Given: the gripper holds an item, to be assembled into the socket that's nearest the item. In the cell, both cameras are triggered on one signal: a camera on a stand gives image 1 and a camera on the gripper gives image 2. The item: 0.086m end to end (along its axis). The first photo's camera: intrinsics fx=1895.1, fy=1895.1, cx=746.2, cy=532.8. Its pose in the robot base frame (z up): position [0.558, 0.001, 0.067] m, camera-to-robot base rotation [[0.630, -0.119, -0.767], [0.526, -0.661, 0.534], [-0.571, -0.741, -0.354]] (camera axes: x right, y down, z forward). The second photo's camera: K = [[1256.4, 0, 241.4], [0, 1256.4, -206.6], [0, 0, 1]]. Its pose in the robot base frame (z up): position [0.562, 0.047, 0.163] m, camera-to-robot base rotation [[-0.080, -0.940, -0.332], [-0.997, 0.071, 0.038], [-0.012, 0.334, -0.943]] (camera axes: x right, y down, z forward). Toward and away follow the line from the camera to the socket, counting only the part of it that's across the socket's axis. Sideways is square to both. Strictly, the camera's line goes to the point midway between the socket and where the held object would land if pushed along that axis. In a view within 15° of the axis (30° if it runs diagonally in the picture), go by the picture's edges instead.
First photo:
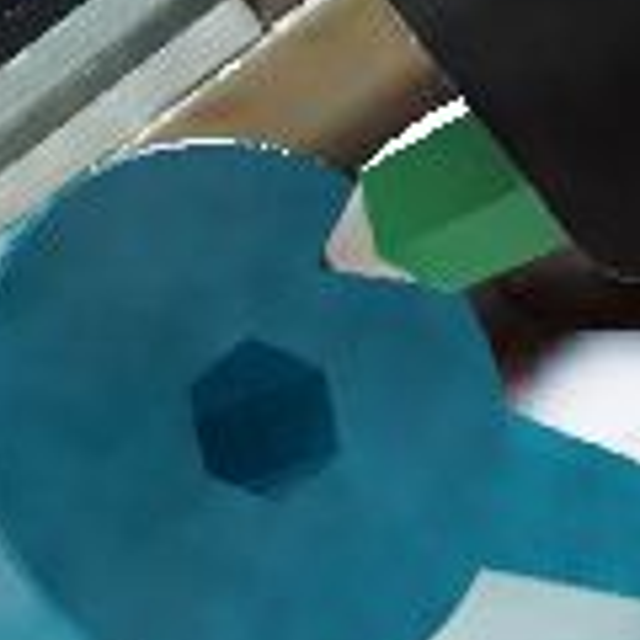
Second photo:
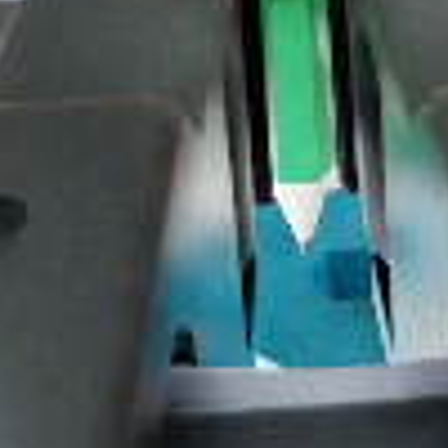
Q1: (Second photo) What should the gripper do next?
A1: Shift the item 0.0043 m right and 0.0051 m to the far side. Then guide it straight in.
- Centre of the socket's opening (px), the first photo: (266, 420)
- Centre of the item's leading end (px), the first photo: (318, 265)
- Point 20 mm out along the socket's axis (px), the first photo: (462, 346)
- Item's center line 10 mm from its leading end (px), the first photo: (417, 216)
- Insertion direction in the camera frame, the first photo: [-0.63, 0.12, 0.77]
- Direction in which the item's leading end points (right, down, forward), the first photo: [-0.63, 0.12, 0.77]
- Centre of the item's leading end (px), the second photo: (305, 254)
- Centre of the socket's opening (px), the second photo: (347, 273)
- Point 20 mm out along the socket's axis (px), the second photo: (338, 117)
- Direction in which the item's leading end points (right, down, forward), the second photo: [0.08, 0.94, 0.33]
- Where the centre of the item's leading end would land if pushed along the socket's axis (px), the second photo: (309, 309)
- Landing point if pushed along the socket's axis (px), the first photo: (257, 295)

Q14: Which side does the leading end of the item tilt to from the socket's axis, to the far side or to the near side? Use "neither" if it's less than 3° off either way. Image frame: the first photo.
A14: neither
